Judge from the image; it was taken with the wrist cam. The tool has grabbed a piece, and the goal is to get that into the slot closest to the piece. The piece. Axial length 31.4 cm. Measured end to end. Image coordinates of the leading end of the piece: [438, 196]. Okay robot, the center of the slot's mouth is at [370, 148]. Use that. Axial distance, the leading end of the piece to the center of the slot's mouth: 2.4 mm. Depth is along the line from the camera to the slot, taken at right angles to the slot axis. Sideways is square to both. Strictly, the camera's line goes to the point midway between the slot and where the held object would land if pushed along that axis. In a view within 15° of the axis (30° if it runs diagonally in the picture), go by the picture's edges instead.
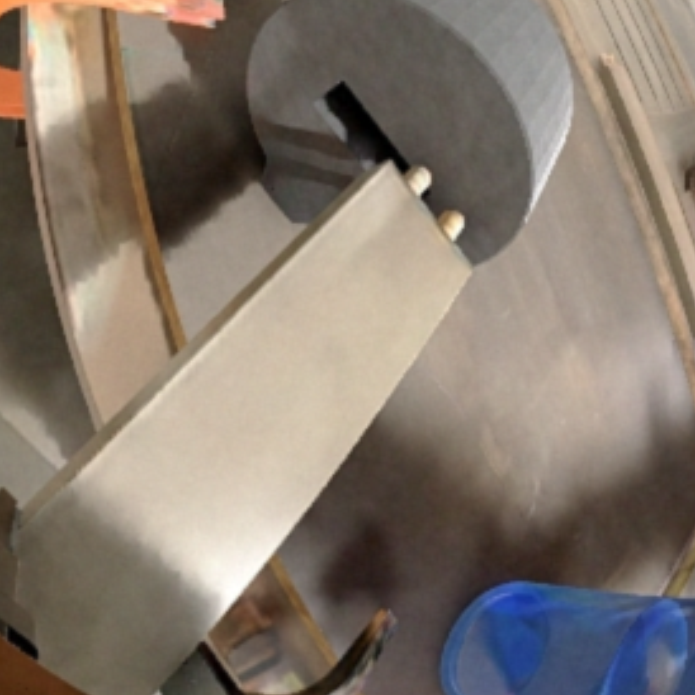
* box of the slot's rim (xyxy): [312, 79, 431, 208]
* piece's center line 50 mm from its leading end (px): [357, 295]
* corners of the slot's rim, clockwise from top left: [312, 103], [342, 79], [431, 193], [396, 208]
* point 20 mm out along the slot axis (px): [339, 179]
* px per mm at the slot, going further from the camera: 1.9
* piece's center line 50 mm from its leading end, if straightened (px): [362, 298]
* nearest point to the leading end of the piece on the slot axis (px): [367, 151]
